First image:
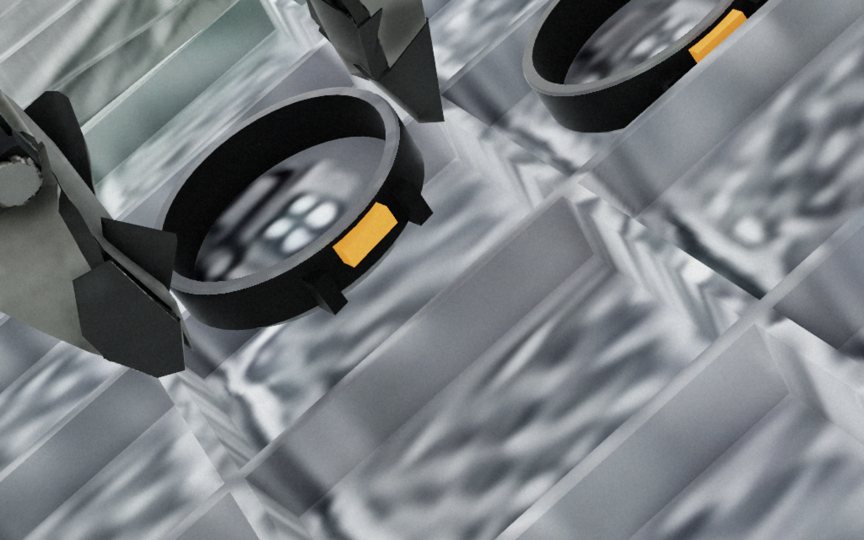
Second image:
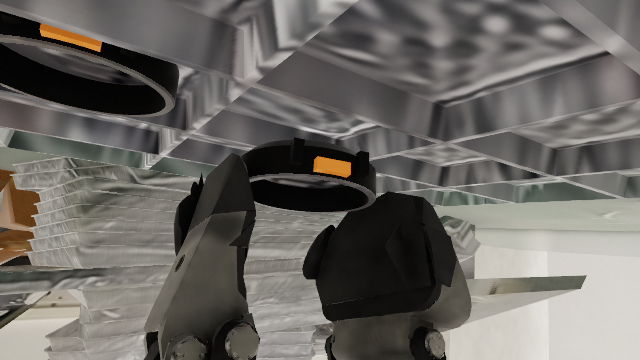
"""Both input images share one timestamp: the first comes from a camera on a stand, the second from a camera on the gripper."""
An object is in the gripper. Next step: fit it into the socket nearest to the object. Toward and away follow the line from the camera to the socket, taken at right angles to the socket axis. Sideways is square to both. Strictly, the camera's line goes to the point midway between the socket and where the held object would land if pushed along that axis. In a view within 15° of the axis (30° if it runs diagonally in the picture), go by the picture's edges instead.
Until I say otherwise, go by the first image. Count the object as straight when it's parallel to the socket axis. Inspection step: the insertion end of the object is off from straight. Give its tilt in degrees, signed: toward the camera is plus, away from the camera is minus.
-7°
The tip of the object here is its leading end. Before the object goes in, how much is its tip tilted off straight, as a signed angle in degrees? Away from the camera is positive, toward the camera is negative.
+7°
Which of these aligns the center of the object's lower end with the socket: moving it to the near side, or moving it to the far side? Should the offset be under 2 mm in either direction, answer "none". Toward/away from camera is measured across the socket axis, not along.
none
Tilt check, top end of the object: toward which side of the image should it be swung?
Left
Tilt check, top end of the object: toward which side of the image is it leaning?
Right
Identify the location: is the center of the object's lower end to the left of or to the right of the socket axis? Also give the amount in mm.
left, 0.2 mm
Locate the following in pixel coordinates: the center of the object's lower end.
[308, 235]
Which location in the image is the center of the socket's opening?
[342, 273]
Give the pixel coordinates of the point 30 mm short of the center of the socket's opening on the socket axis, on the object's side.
[234, 147]
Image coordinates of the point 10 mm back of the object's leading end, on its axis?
[277, 193]
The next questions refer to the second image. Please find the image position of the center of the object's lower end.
[307, 164]
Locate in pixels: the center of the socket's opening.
[310, 137]
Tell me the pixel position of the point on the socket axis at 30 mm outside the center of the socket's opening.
[302, 223]
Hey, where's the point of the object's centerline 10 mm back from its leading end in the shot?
[305, 191]
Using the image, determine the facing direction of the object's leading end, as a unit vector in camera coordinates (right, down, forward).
[0.06, -0.95, 0.30]
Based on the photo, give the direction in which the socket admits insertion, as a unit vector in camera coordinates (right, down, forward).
[0.08, -0.98, 0.17]
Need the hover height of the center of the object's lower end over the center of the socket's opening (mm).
9.5 mm
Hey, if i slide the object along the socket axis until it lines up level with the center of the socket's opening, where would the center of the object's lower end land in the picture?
[310, 137]
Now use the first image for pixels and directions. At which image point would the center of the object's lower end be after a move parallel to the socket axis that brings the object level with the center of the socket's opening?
[341, 273]
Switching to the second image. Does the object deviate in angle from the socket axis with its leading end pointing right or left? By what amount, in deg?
left, 1 degree
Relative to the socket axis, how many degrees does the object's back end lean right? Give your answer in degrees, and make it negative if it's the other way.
1
